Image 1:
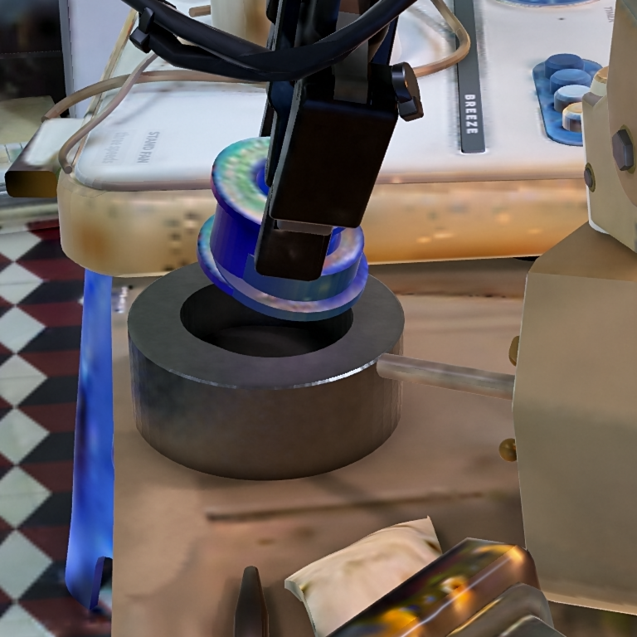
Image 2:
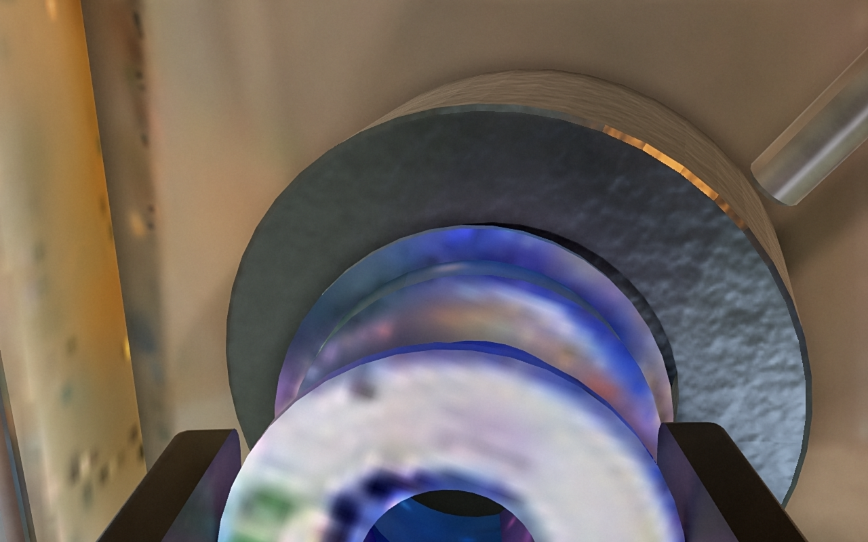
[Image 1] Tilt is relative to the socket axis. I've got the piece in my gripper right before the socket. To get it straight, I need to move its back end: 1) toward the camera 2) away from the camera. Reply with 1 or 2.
2

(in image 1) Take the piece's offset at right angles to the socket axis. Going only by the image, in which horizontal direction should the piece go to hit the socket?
Leftward

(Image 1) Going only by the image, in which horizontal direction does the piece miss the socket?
Rightward

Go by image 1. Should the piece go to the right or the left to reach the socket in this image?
The left

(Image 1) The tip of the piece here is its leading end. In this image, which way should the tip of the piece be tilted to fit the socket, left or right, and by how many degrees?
Right, 12 degrees

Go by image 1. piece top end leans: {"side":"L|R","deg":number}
{"side":"R","deg":12}

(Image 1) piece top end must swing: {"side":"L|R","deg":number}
{"side":"L","deg":12}
